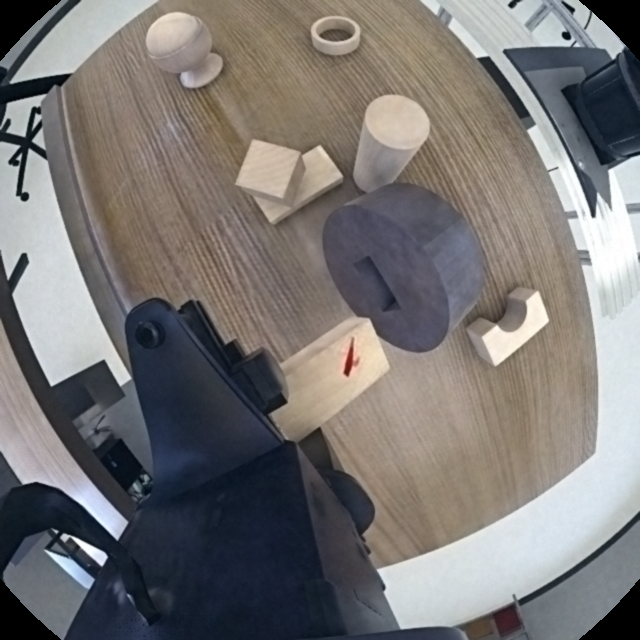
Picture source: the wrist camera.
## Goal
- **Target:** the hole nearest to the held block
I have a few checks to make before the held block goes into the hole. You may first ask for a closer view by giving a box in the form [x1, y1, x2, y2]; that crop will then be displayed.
[250, 190, 500, 440]
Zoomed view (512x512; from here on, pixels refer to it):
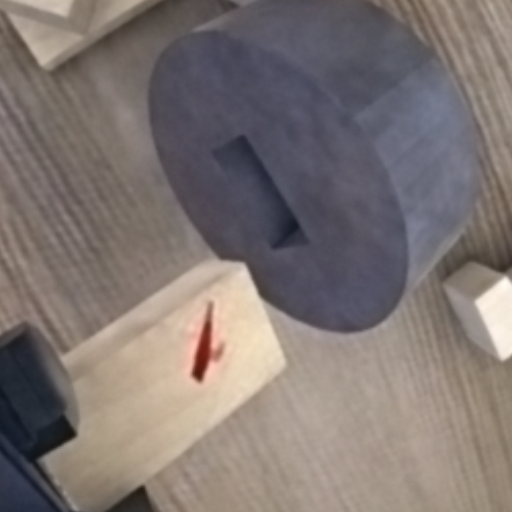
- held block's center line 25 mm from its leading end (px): (170, 371)

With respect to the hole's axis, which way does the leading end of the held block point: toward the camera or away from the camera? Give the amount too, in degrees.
4.3 deg away

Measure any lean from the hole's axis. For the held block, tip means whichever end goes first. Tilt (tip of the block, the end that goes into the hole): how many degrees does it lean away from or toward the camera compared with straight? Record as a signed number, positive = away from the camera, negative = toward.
4.3°

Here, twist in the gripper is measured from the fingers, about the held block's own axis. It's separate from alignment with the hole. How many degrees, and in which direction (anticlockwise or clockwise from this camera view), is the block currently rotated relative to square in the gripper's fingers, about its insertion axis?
10.7°, clockwise

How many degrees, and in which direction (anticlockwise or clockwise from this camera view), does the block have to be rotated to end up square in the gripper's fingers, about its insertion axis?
10.7°, anticlockwise

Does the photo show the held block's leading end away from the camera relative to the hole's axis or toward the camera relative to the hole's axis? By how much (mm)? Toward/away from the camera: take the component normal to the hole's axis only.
1.3 mm toward
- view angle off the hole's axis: 58.3 deg

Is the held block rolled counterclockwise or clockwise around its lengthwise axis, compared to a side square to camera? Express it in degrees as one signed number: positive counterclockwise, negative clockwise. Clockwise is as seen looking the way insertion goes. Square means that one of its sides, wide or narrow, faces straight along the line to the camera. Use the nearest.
-28.6
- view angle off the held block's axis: 61.7 deg
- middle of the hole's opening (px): (259, 195)
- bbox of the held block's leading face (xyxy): [207, 256, 289, 365]
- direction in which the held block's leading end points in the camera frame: [0.77, -0.51, 0.38]
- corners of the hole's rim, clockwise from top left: (210, 151), (243, 133), (310, 243), (272, 250)

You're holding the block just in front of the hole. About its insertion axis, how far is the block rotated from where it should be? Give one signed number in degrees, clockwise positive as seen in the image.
+10.4°

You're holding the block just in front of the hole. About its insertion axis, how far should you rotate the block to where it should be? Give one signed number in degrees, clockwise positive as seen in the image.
-10.4°
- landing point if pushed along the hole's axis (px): (311, 256)
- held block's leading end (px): (248, 311)
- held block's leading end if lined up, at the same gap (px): (193, 245)

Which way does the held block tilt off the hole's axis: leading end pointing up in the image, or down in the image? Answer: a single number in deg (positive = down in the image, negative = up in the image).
2.5

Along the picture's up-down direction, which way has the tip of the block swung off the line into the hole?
Downward
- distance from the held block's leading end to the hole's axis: 20.9 mm
